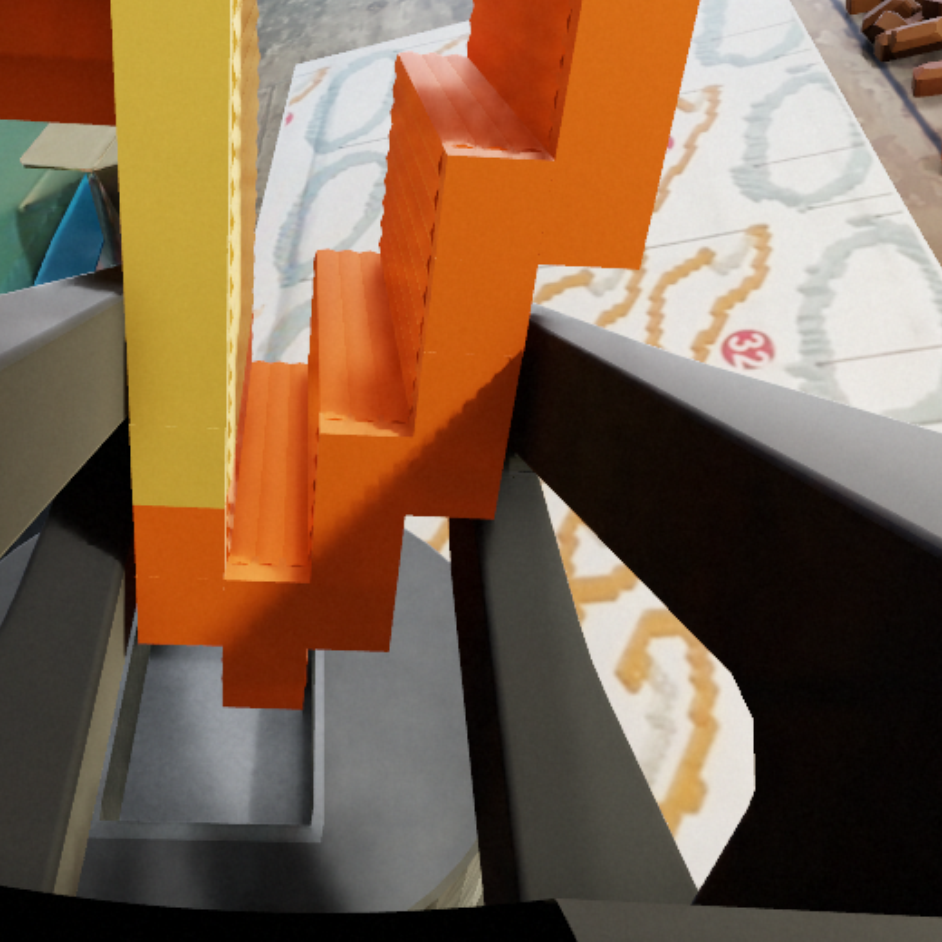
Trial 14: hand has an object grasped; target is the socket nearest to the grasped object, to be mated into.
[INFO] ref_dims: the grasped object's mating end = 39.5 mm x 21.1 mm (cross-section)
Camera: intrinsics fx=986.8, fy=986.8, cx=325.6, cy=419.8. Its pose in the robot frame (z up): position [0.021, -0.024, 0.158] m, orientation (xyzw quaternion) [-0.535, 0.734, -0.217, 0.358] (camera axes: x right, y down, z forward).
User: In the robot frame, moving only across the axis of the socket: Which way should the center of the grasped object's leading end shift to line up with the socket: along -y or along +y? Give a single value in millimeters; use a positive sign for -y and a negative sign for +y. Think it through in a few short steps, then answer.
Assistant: Move right ≈ -5.5 mm, along [-0.10, -0.93, -0.34]
Move farther from the camera ≈ 9.1 mm, along [0.99, -0.08, -0.08]
y: -5.5 × -0.93 + 9.1 × -0.08 = 4.4 mm
Answer: -4.4
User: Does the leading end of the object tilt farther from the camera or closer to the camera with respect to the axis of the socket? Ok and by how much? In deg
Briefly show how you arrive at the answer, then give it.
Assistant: Leading end at (270, 568)
50 mm back along its center line: (290, 60)
If it were straight, that would be at (278, 80)
The difference has a component of 26.1 px farther from the camera
At about 4.13 px/mm, that's 26.1 / 4.13 = 6.3 mm
Its tail end leans asin(6.3 / 50) = 7° that way, so its leading end points closer to the camera
Answer: 7 degrees closer
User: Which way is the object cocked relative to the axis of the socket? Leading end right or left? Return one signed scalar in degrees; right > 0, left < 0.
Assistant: -1
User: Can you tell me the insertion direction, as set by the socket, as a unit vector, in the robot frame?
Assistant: [-0.05, 0.35, -0.94]
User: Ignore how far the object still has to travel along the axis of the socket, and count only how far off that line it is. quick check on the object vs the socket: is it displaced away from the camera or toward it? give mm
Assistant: toward the camera, 9.1 mm
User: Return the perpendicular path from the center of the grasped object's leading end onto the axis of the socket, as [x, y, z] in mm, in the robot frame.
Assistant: [9.6, 4.4, 1.2]
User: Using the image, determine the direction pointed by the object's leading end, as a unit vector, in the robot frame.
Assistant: [-0.17, 0.38, -0.91]
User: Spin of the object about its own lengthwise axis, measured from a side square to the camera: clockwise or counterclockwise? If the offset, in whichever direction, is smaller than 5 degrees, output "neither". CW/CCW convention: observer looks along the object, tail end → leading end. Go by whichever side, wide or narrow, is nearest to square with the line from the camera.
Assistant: neither
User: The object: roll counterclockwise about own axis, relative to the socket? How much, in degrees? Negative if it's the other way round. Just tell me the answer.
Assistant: 0
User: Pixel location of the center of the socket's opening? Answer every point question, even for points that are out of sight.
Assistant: (222, 669)
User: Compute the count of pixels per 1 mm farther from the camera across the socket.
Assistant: 6.3
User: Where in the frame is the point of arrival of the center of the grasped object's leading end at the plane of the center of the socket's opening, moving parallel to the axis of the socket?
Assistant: (267, 729)
